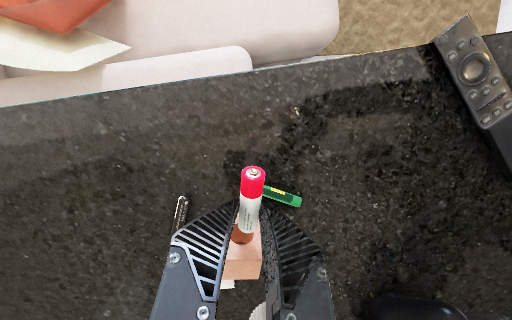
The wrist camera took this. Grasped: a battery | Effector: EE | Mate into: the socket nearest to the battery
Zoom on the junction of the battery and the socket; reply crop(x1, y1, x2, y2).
crop(180, 150, 320, 290)
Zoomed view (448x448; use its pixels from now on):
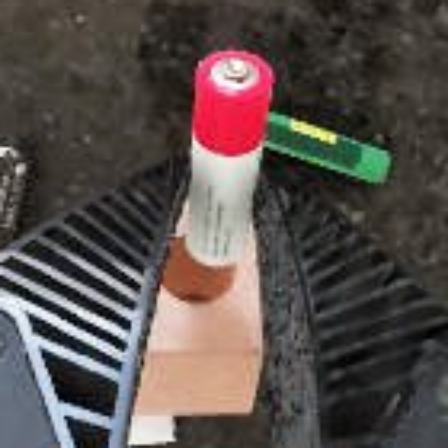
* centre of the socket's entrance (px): (196, 266)
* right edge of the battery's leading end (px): (247, 243)
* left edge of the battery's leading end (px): (185, 238)
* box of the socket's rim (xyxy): [157, 232, 236, 303]
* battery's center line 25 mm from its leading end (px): (225, 163)
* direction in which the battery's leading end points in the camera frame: [-0.09, 0.80, 0.59]
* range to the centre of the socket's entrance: 18.8 cm
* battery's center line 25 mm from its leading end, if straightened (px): (223, 170)
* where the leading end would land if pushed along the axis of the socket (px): (212, 286)

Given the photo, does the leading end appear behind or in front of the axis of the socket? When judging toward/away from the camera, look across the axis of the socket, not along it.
in front

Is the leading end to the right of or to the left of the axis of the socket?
right

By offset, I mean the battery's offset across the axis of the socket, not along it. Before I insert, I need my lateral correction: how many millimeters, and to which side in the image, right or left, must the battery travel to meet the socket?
4.1 mm, left

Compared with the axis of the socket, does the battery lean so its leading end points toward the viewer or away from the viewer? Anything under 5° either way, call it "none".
none
